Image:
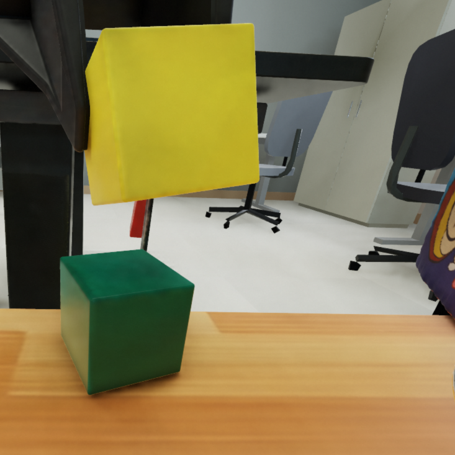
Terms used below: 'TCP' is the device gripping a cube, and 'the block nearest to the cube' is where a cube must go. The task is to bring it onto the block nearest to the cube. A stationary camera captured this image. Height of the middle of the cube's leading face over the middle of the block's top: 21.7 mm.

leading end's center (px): [163, 196]
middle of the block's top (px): [122, 268]
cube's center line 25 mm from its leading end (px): [152, 82]
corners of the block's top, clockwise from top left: [59, 255], [144, 248], [197, 284], [89, 299]
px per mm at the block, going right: 3.5
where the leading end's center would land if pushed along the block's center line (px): [153, 278]

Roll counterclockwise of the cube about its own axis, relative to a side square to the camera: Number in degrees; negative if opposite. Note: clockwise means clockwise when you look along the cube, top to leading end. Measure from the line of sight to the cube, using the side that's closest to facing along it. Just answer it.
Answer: 24

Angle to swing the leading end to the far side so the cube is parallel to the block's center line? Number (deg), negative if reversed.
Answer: 9

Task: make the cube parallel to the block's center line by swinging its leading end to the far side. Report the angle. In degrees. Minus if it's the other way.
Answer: 9

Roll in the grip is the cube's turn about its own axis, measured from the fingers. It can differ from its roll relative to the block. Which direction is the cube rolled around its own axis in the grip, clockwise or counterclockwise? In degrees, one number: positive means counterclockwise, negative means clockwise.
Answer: 1

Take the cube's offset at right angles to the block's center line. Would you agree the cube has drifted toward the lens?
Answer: Yes

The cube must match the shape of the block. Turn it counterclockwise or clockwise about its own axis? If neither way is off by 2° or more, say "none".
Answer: counterclockwise

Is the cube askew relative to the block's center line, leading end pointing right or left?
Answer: right
